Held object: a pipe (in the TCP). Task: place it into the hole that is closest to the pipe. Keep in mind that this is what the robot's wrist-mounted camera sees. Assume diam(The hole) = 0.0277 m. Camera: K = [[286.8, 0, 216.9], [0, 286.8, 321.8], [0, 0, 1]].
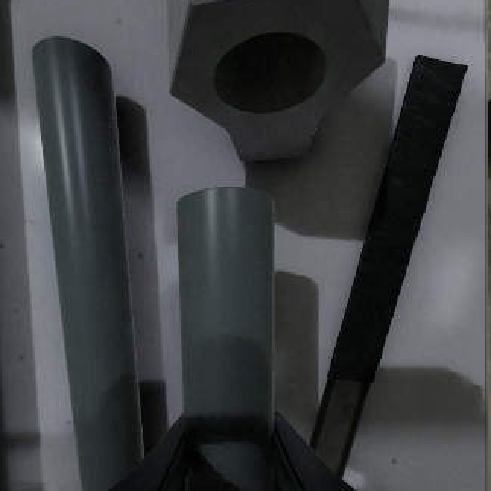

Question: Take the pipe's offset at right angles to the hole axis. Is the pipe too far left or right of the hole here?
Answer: left

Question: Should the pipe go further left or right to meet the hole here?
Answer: right

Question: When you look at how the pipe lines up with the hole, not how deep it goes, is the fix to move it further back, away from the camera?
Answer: No
